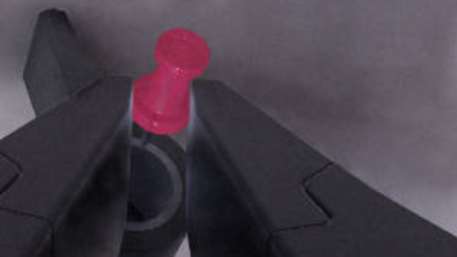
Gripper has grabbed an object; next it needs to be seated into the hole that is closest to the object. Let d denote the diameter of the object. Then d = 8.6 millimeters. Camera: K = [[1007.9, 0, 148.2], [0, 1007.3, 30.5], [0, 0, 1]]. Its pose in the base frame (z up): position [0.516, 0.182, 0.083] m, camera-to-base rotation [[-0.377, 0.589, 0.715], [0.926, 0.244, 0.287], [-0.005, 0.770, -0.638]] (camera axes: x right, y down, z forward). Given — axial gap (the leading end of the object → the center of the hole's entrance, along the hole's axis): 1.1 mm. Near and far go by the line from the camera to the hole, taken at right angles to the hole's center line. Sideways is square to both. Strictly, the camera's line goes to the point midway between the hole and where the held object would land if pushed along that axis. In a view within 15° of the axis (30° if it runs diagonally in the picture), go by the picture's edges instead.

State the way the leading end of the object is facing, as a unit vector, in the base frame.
[0.99, 0.15, 0.01]
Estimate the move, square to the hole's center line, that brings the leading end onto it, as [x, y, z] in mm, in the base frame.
[0.1, -1.1, 4.4]
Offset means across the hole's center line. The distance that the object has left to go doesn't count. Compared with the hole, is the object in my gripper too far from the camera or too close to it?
It's too far from the camera.
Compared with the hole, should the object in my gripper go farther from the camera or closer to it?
It should go closer to the camera.
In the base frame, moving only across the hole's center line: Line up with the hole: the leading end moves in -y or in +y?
-y
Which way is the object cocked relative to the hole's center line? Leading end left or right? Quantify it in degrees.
Right, 1 degree
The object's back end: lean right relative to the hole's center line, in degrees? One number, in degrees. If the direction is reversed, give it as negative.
-1
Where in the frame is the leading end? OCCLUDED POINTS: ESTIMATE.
[140, 151]
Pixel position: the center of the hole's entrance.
[130, 182]
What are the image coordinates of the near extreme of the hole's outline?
[114, 217]
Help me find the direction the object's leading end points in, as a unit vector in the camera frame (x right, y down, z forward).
[-0.24, 0.63, 0.74]
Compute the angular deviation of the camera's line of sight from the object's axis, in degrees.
35 degrees
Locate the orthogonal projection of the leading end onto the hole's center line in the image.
[132, 177]
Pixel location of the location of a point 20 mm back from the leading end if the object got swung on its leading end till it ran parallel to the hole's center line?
[178, 66]
